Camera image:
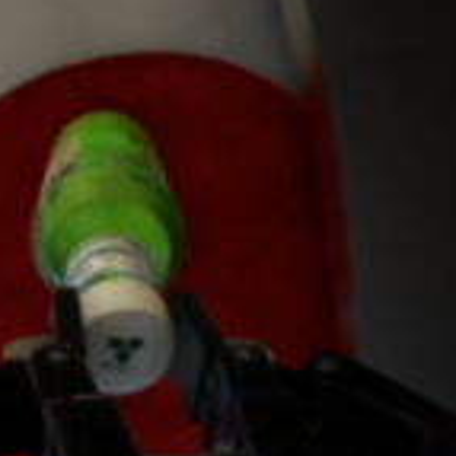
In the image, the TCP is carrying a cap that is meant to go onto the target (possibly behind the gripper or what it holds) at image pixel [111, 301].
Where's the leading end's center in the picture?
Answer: [116, 320]

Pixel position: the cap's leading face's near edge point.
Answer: [114, 276]

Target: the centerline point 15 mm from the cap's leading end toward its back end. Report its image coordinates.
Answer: [123, 349]

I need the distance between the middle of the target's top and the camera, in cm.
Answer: 20.4 cm

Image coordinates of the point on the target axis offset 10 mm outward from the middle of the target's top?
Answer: [112, 315]

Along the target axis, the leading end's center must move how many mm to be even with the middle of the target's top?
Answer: 23.5 mm

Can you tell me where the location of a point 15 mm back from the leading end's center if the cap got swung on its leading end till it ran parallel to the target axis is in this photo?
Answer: [117, 346]

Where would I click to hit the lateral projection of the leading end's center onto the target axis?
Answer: [112, 336]

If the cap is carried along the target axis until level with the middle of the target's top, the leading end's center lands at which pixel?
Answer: [114, 286]

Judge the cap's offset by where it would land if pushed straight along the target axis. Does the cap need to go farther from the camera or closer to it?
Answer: Farther from the camera, by 5.4 mm.

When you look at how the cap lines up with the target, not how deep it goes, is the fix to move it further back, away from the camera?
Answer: Yes

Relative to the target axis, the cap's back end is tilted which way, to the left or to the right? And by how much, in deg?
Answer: right, 5°
